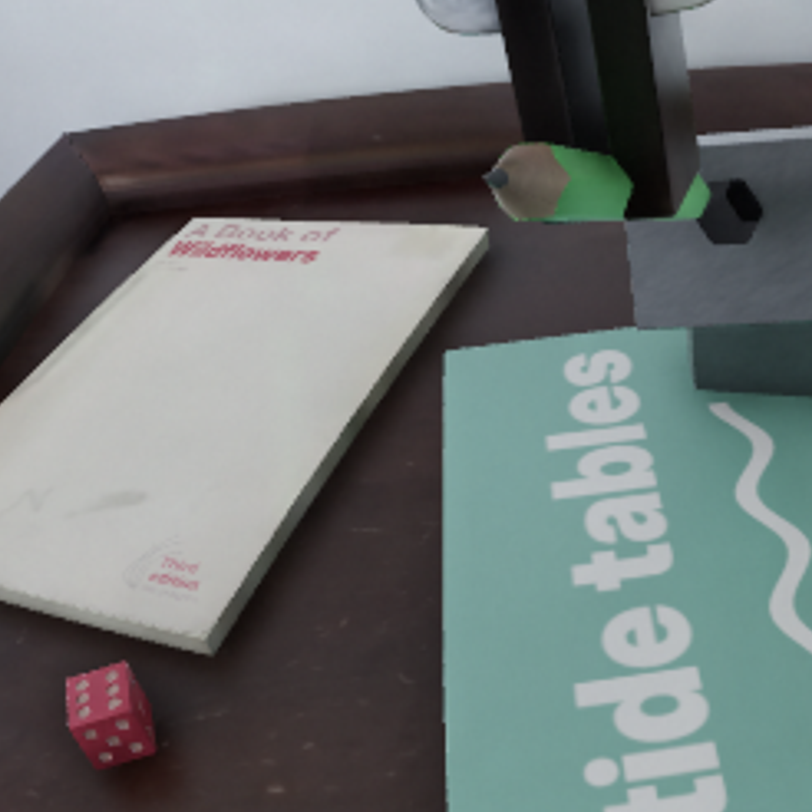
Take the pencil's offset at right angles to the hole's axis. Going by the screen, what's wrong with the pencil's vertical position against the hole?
It's high

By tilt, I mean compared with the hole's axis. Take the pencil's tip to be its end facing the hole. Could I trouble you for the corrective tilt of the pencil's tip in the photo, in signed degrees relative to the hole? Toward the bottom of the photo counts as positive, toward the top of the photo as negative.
-7.4°

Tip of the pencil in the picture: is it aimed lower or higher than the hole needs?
lower

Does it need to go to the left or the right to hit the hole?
right

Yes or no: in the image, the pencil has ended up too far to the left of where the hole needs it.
Yes

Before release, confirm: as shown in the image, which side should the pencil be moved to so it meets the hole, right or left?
Right
